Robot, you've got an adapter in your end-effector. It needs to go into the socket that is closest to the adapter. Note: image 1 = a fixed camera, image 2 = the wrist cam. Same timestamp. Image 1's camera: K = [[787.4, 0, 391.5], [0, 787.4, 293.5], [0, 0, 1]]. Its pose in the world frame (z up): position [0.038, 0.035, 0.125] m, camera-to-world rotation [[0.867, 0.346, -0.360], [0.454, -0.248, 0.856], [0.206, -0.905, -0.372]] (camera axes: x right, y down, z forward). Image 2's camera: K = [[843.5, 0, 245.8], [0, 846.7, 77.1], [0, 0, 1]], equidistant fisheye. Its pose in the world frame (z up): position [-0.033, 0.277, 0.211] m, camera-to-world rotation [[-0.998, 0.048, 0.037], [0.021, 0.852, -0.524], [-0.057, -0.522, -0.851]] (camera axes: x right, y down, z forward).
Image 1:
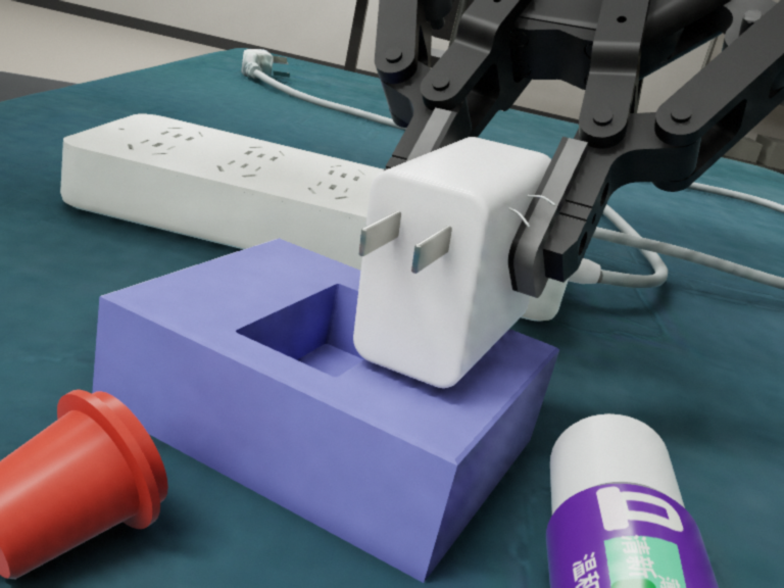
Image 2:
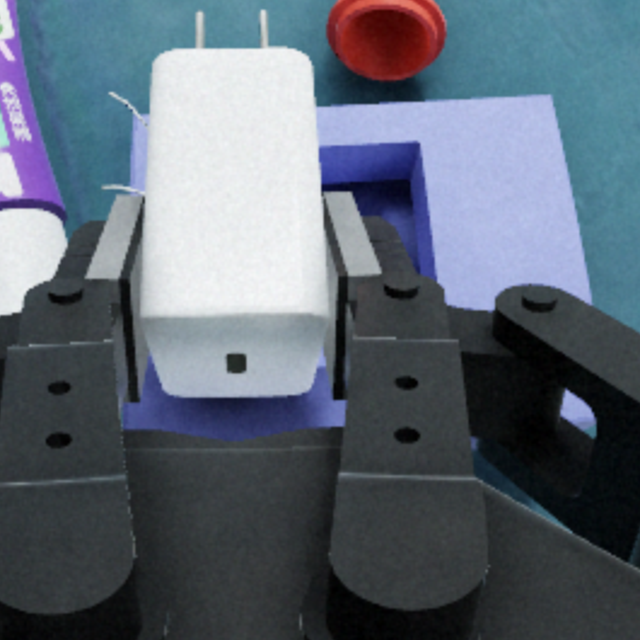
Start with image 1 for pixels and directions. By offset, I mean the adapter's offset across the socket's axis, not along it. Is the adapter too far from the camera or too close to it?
Too close to the camera, by 3 mm.
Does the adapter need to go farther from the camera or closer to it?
Farther from the camera, by 3 mm.
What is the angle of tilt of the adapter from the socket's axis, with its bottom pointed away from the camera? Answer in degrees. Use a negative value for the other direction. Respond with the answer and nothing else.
3.0
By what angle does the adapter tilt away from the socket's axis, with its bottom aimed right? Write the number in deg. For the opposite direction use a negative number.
4.8
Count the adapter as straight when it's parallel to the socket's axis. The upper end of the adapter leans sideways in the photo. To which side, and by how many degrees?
Left, 4.8°
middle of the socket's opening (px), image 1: (337, 324)
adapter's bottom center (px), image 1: (443, 337)
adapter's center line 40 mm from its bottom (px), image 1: (467, 197)
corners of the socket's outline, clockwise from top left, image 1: (233, 331), (338, 283), (426, 318), (336, 378)
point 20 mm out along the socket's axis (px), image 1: (350, 258)
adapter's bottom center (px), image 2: (236, 284)
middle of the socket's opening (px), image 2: (364, 249)
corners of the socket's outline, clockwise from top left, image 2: (288, 147), (420, 141), (445, 358), (299, 368)
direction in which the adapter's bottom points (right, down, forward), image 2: [0.00, 0.59, 0.81]
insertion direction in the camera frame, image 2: [0.06, 0.52, 0.85]
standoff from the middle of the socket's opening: 5 mm
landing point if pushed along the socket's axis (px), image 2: (237, 290)
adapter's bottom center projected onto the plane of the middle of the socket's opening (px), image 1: (439, 353)
